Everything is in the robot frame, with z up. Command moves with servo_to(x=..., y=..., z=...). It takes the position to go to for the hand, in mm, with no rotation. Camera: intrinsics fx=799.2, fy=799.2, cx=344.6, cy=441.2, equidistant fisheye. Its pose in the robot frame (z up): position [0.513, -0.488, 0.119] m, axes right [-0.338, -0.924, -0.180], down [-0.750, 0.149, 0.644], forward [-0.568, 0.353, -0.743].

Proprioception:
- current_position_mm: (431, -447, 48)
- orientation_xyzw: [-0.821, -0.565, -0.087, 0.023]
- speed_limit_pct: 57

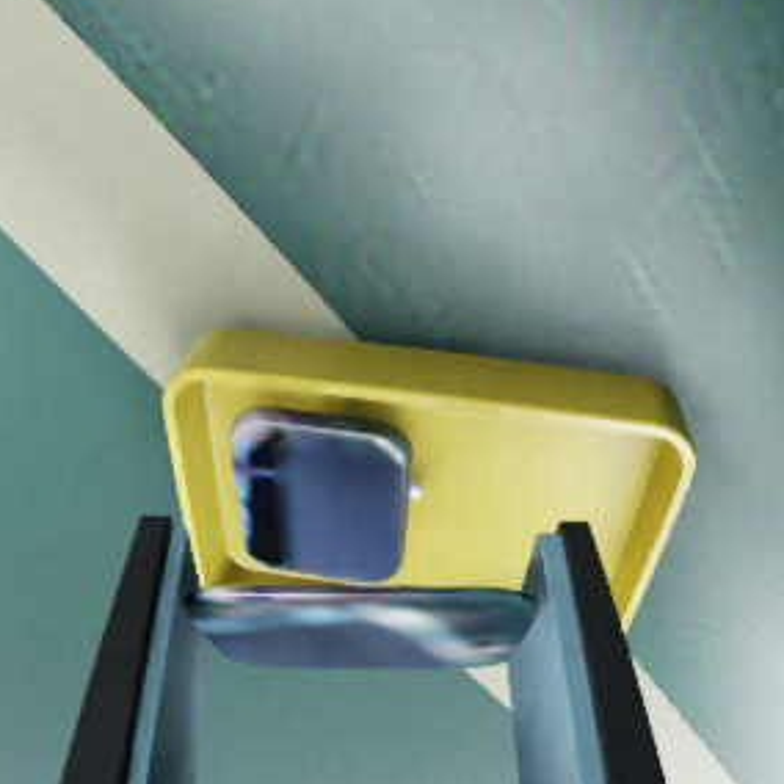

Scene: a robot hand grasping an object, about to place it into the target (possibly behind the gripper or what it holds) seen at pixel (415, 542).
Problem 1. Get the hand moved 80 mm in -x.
servo_to(x=351, y=-447, z=48)
